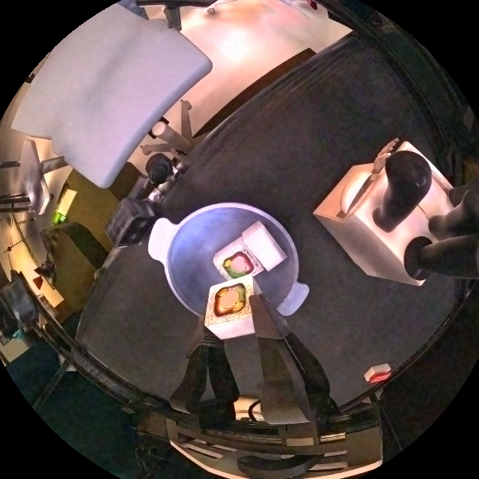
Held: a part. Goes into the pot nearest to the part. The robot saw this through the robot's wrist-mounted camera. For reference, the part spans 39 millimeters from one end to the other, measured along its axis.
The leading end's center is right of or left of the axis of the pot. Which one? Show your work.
Leading end at (236, 288), pot at (230, 274)
Gap along the axis ≈ 10.4 mm
Pushed straight in, it lands at (236, 282)
Its miss has a component of 6.9 px right
Scale that way ≈ 1.15 px/mm
Offset = 6.9 / 1.15 = 6.0 mm
=> Right
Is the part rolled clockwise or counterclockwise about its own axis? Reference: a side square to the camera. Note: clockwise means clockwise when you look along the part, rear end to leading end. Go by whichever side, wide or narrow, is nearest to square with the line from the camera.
Counterclockwise
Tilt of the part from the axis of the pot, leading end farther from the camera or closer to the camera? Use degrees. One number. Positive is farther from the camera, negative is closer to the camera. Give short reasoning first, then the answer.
If it were straight, the part would be seen about 32° from end-on
It's seen about 47° from end-on
Its rear end leans 47 - 32 = 15° farther from the camera, so its leading end points closer to the camera
=> -15
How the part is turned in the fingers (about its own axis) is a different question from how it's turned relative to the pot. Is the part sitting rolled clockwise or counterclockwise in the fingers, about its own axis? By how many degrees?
14° clockwise
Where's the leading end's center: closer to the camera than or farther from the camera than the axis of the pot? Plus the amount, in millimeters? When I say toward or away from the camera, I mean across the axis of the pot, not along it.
7.8 mm farther
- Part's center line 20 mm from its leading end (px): (235, 307)
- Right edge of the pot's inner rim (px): (294, 278)
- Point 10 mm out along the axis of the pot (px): (229, 279)
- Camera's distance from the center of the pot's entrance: 15.9 cm
